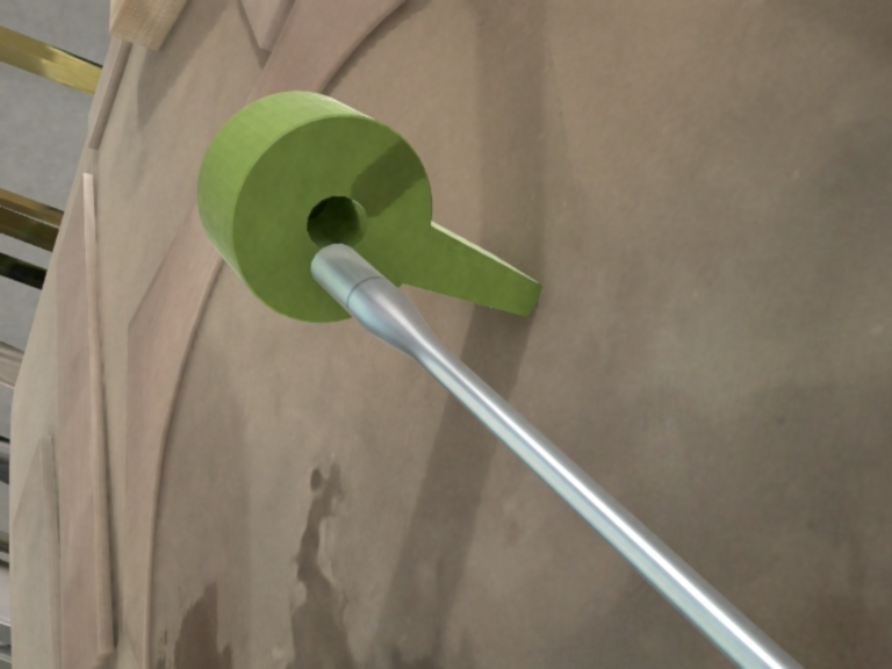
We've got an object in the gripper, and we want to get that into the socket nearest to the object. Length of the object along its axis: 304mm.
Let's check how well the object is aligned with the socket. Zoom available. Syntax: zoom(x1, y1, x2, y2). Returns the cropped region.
zoom(200, 130, 440, 370)
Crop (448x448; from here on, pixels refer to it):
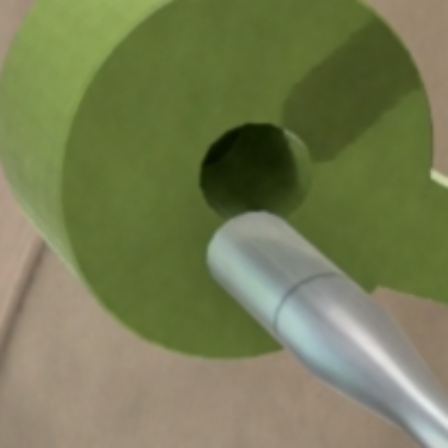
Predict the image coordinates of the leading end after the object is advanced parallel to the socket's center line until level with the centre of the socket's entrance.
(217, 221)
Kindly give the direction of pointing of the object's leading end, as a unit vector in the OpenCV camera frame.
[-0.58, -0.50, 0.65]
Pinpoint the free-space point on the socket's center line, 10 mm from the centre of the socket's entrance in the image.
(282, 195)
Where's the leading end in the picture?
(250, 250)
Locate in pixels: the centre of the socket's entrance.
(257, 175)
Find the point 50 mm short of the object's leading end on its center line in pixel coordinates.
(439, 420)
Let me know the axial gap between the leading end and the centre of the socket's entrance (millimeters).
13.6 mm
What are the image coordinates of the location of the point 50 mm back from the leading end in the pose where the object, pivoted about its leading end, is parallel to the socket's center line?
(403, 385)
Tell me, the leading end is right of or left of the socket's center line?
left
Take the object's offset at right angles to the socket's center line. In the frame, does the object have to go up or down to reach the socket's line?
It has to go up in the frame.
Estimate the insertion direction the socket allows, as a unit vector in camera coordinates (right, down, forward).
[-0.49, -0.41, 0.77]
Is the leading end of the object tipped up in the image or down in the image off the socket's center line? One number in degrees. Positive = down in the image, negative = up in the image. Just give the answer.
-8
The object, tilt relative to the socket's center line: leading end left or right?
left
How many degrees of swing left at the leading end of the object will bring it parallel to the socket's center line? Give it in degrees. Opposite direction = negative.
-6
